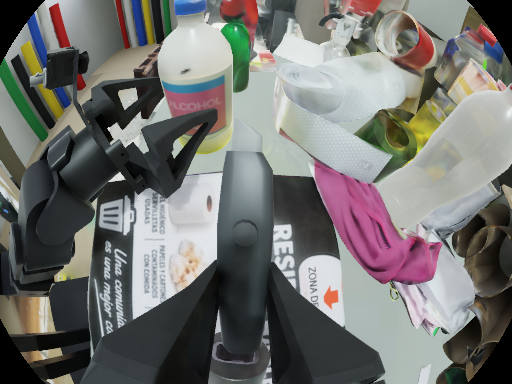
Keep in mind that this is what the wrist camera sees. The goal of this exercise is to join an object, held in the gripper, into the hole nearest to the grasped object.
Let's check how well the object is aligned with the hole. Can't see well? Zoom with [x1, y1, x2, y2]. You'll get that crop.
[170, 214, 340, 384]
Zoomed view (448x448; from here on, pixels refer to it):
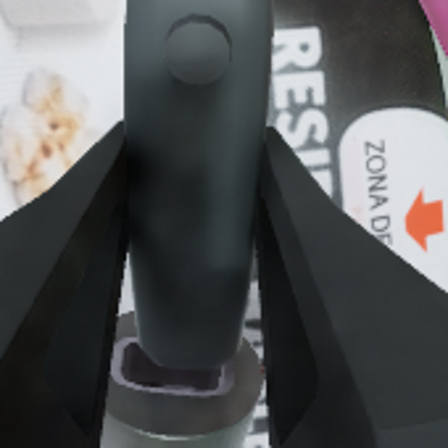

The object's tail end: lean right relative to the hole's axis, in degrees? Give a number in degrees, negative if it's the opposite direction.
-5

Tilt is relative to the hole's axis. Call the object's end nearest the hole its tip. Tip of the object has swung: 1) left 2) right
2

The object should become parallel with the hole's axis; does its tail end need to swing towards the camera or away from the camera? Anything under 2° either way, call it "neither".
neither

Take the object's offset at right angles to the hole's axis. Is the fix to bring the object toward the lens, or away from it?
Toward the lens, 2.6 mm.

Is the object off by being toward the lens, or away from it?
Away from the lens, 2.6 mm.

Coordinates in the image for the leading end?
(189, 355)

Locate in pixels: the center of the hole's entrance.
(172, 366)

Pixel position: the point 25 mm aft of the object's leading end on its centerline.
(191, 292)

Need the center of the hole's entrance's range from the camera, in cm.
14.7 cm

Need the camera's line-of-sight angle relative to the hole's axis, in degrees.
37

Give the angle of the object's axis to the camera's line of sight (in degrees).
39

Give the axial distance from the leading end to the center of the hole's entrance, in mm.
2.4

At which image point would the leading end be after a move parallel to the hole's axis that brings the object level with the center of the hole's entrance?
(188, 361)
